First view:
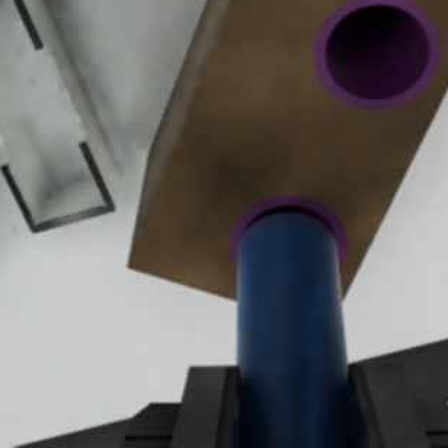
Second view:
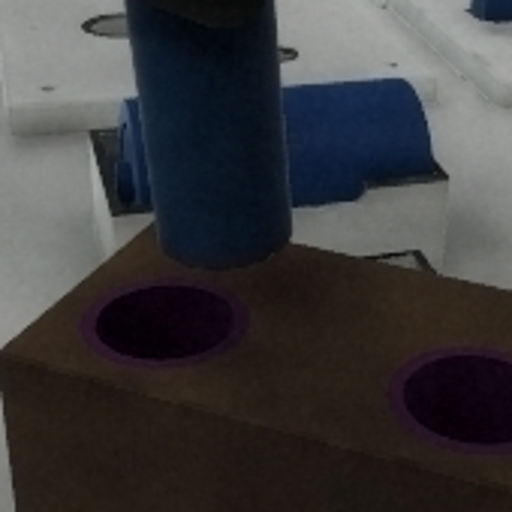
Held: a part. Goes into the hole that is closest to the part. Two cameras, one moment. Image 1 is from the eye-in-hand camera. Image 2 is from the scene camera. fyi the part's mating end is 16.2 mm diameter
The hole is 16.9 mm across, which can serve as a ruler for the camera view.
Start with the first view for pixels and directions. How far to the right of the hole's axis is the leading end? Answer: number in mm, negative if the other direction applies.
-0.3

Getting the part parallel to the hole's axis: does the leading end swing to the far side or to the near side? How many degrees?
far side, 4.1 deg

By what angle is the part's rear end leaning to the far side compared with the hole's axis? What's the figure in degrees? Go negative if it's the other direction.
4.1

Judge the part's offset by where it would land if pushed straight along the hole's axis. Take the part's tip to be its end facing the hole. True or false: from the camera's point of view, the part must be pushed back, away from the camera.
True

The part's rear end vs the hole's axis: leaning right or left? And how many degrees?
right, 0.6 deg

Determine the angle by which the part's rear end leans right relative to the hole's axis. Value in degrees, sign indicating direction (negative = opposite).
0.6
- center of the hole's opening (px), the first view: (288, 246)
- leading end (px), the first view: (287, 249)
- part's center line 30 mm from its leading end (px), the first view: (293, 389)
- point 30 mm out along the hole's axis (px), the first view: (292, 363)
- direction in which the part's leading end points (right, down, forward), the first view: [0.00, -0.47, 0.88]
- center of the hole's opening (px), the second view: (166, 320)
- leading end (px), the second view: (226, 237)
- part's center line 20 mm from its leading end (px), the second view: (210, 81)
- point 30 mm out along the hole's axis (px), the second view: (155, 93)
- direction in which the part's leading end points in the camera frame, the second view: [0.01, 0.88, 0.47]
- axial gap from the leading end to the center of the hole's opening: 11.7 mm
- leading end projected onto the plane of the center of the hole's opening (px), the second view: (227, 320)
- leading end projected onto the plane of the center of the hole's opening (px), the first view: (286, 209)

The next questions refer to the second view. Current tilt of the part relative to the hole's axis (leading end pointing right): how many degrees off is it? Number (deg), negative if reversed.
4.1
